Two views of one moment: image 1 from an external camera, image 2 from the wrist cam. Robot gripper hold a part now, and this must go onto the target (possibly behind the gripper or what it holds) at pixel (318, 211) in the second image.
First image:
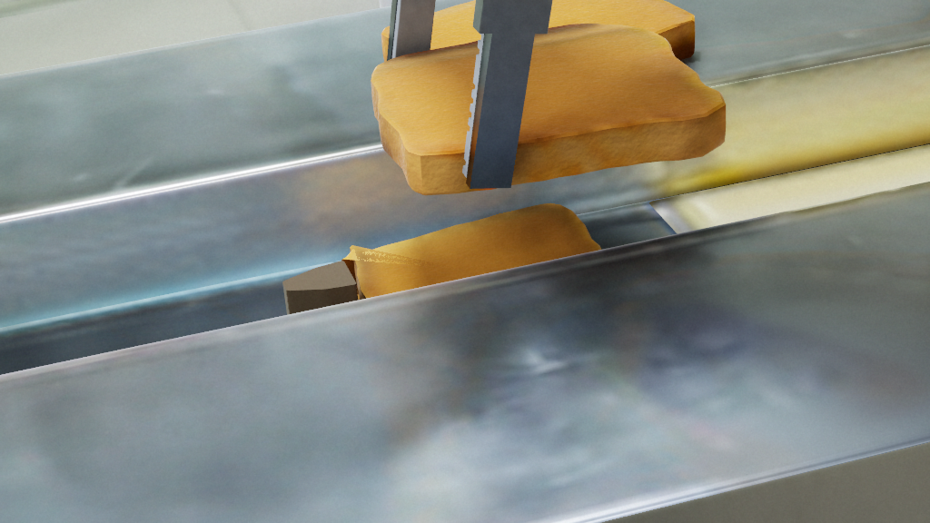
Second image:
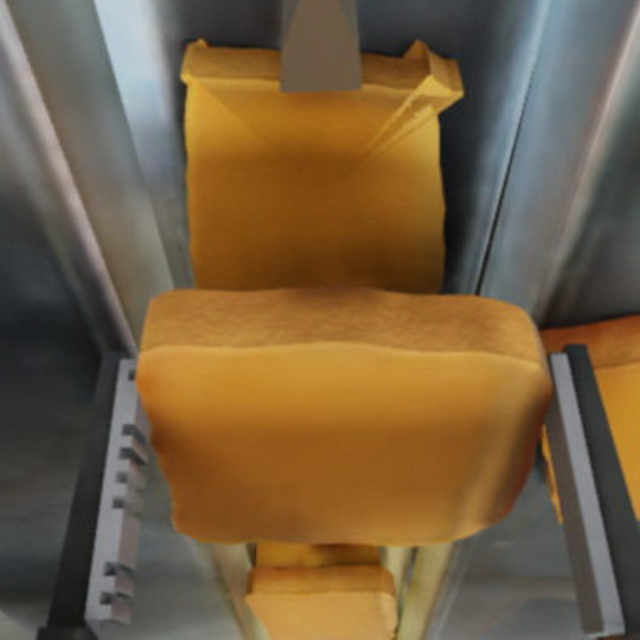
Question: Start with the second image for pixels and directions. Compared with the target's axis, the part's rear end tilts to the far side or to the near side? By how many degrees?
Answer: far side, 1°

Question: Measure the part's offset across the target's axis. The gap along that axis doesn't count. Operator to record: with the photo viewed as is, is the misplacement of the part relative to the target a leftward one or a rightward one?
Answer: Rightward

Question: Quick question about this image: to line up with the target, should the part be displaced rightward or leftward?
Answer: It should be displaced leftward.

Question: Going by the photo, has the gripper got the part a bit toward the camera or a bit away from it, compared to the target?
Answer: A bit away from the camera, 22 mm.

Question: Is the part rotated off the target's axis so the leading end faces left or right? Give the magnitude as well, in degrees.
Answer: 0°
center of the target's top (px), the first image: (480, 267)
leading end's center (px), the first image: (537, 123)
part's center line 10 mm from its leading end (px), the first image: (535, 92)
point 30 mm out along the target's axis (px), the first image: (472, 177)
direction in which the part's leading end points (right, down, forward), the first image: [0.06, 0.88, 0.47]
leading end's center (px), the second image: (340, 412)
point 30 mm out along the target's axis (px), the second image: (319, 311)
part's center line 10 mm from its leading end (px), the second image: (341, 455)
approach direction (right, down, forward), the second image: [0.02, -0.73, 0.68]
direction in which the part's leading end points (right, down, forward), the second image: [0.02, -0.74, 0.67]
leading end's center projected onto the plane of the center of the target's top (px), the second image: (335, 269)
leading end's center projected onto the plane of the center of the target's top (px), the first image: (544, 246)
